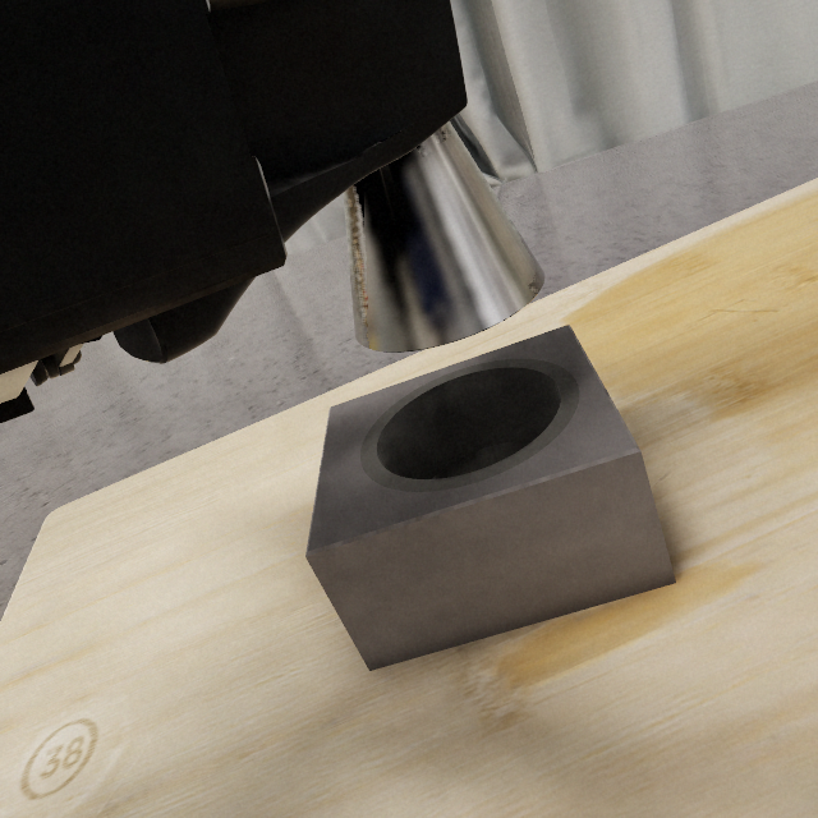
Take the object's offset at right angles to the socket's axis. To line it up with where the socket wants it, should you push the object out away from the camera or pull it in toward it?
Pull in
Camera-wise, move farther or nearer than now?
Nearer
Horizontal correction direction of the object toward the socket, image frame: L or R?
L
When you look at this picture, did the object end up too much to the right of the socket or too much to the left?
right
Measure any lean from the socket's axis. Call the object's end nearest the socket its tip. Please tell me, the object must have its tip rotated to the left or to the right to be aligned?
To the right.
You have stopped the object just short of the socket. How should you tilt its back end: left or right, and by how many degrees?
Left, 1.9°
